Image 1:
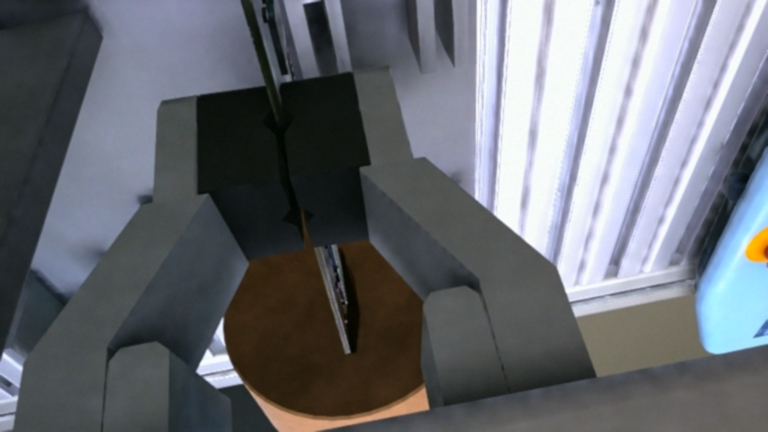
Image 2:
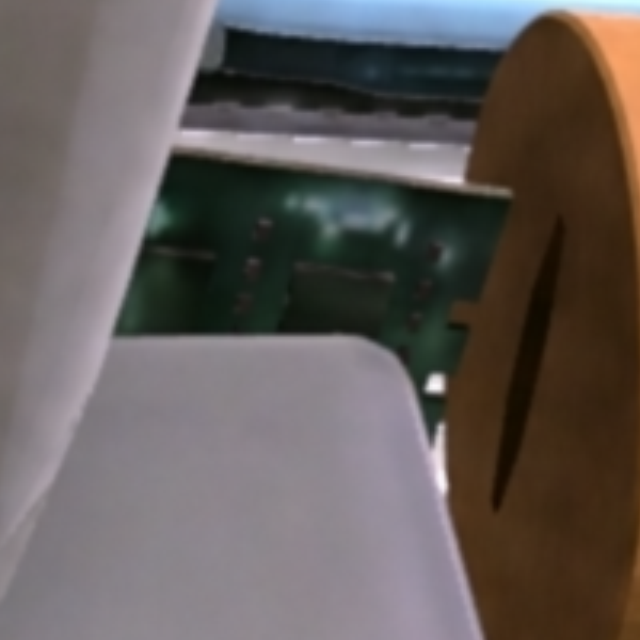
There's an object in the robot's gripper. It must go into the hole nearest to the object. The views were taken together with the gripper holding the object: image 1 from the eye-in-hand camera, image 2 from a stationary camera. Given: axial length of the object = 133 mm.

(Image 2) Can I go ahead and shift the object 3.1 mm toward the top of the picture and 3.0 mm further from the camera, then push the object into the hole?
Not yet. That move goes the wrong way. Swing the object's back end 5° toward the bottom of the picture, pivoting on its leading end. Move the object 3.1 mm toward the bottom of the picture and 3.0 mm further from the camera. Then push it straight in.
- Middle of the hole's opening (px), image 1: (344, 296)
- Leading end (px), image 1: (340, 297)
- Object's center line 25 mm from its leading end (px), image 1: (324, 240)
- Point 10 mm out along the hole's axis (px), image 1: (337, 274)
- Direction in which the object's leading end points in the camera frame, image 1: [0.07, 0.60, 0.80]
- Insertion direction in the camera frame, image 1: [0.11, 0.65, 0.75]
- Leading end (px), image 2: (468, 332)
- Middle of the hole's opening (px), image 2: (526, 369)
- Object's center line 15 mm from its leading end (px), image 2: (297, 313)
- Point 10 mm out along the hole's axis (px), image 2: (415, 367)
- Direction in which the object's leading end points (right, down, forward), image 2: [0.95, 0.15, 0.29]
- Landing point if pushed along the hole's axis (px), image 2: (536, 333)
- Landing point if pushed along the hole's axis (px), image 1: (344, 311)
